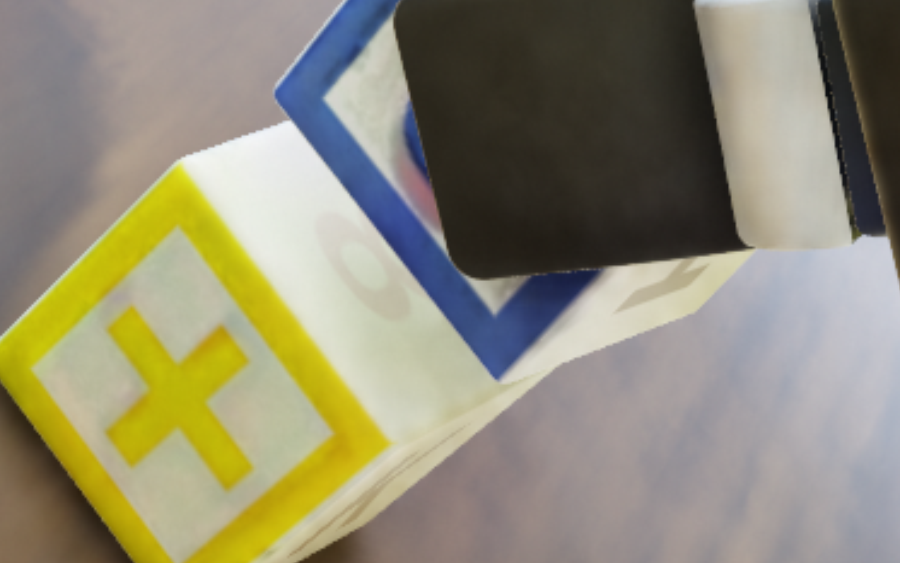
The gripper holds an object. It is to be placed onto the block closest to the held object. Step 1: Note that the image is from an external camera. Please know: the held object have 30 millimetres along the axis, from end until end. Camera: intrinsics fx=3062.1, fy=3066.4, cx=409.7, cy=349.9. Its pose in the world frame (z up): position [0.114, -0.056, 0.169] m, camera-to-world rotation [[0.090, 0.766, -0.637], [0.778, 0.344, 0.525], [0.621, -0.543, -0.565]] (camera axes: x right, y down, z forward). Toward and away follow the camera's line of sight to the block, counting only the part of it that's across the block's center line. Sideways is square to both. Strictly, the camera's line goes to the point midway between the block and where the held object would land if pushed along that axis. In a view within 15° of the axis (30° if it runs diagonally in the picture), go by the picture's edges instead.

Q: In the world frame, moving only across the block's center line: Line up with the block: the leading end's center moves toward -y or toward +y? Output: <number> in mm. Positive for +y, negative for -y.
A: -1.8

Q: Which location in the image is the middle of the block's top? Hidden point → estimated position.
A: (386, 257)

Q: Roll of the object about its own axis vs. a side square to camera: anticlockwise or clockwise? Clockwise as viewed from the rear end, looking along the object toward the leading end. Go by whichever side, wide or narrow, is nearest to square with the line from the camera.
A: Clockwise

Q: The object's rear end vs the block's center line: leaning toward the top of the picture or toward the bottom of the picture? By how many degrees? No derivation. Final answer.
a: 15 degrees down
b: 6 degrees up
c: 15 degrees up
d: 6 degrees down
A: b

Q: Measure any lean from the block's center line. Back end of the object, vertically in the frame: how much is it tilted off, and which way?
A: 6°, up

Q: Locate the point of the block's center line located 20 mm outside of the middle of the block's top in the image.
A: (544, 113)

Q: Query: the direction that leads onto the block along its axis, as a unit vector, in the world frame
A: [0.00, 0.00, -1.00]

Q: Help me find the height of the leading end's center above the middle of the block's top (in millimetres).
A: 10.4

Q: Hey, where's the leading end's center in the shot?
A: (486, 209)

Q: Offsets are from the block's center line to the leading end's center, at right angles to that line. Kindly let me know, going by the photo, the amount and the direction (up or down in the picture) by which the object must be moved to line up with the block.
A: Up, 2.5 mm

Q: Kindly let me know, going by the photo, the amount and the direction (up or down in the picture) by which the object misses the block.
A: Down, 2.5 mm

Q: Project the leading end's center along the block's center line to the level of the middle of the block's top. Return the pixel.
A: (405, 281)

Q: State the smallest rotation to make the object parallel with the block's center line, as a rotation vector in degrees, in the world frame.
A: [-4, 4, 0]

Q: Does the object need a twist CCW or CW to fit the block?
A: It needs a 6° twist CCW.

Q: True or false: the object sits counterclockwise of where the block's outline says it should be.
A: False.

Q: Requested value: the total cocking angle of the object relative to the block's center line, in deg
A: 6
